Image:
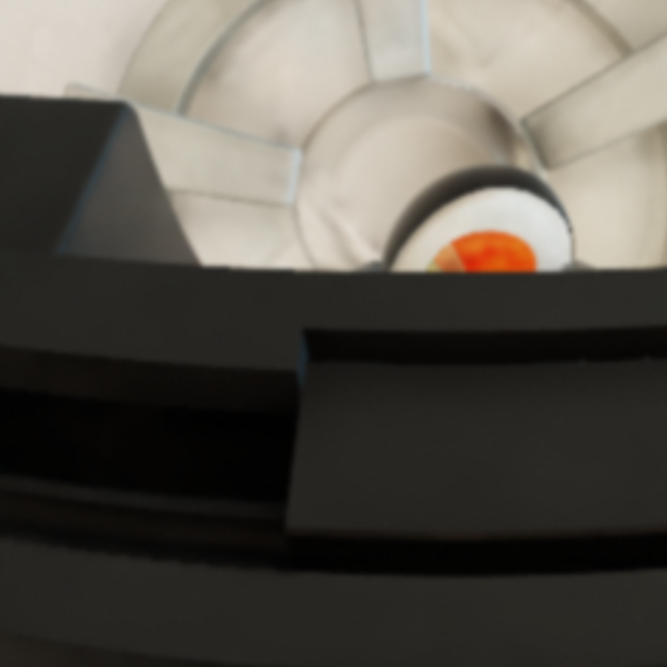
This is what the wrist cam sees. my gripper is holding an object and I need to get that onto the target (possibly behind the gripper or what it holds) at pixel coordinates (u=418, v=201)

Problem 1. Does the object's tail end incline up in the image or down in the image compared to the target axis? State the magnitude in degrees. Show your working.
Leading end at (471, 257)
10 mm back along its center line: (477, 271)
If it were straight, that would be at (473, 262)
The difference has a component of 8.5 px down in the image
At about 6.22 px/mm, that's 8.5 / 6.22 = 1.4 mm
Its tail end leans asin(1.4 / 10) = 8° that way, so its leading end points up in the image
=> 8° down
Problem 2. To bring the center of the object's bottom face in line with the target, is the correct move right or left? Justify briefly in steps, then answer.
Leading end at (471, 257), target at (418, 201)
Gap along the axis ≈ 29.1 mm
Pushed straight on, it lands at (467, 246)
Its miss has a component of 49.1 px right
Scale that way ≈ 5.23 px/mm
Offset = 49.1 / 5.23 = 9.4 mm
=> Left
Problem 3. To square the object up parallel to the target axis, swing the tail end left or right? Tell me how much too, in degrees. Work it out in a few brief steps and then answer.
Leading end at (471, 257)
10 mm back along its center line: (477, 271)
If it were straight, that would be at (473, 262)
The difference has a component of 3.9 px right
At about 6.4 px/mm, that's 3.9 / 6.4 = 0.6 mm
Its tail end leans asin(0.6 / 10) = 3° that way, so its leading end points left
=> 3° left
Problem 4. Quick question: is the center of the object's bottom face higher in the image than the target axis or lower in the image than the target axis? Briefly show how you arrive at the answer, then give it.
Leading end at (471, 257), target at (418, 201)
Gap along the axis ≈ 29.1 mm
Pushed straight on, it lands at (467, 246)
Its miss has a component of 44.8 px down in the image
Scale that way ≈ 5.12 px/mm
Offset = 44.8 / 5.12 = 8.8 mm
=> Lower
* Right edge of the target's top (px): (511, 201)
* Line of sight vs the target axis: 2°
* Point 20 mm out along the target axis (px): (416, 204)
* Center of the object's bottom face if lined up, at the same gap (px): (415, 205)
